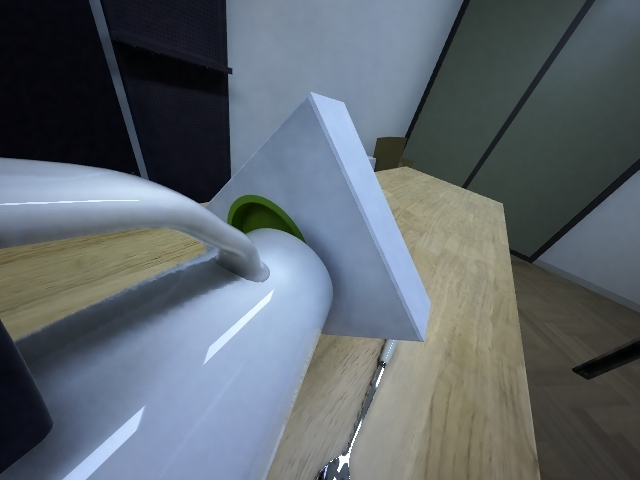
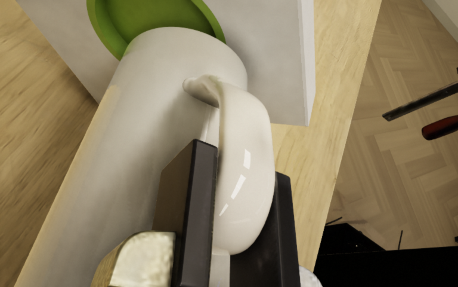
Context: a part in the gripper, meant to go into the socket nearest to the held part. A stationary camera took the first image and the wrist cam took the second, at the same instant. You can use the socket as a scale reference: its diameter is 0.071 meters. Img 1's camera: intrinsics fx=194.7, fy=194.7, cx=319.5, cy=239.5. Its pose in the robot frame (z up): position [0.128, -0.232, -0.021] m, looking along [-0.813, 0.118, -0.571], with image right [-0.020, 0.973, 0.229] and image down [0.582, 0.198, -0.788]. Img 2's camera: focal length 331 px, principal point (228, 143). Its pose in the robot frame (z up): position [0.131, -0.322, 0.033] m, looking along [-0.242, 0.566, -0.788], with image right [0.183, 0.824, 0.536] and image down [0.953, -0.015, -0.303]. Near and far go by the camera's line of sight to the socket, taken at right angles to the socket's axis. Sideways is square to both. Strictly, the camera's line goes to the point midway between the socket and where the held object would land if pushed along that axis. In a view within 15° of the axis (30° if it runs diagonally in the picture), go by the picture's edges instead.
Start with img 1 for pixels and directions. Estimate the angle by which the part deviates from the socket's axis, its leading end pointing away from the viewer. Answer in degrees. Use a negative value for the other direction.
8

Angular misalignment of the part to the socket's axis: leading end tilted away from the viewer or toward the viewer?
Away

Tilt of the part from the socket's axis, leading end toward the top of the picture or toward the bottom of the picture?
Up

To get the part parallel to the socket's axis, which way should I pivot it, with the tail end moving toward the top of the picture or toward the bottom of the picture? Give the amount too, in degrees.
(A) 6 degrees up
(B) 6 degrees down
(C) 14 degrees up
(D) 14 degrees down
A

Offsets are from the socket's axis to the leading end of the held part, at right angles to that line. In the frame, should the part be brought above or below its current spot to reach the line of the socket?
Above

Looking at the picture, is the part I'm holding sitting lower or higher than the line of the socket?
lower

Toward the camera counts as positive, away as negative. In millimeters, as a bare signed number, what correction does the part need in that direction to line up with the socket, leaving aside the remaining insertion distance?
-12.4

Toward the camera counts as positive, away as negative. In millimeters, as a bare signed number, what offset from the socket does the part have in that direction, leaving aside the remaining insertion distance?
12.4

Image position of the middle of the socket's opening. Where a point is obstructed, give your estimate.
(265, 253)

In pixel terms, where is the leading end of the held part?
(282, 278)

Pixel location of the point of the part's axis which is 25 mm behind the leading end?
(255, 306)

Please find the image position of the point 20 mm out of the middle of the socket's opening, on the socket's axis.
(240, 267)

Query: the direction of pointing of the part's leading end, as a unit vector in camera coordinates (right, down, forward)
[0.38, -0.42, 0.82]

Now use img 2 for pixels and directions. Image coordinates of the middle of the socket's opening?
(156, 37)

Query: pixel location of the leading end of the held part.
(187, 73)

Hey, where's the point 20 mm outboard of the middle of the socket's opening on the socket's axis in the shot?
(141, 62)

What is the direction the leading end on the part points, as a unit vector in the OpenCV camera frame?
[0.12, -0.87, 0.48]

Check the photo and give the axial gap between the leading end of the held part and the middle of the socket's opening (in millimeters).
8.4

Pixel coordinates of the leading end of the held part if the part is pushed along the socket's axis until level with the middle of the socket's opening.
(192, 62)

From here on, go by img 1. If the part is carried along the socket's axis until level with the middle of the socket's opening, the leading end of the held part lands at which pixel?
(290, 271)
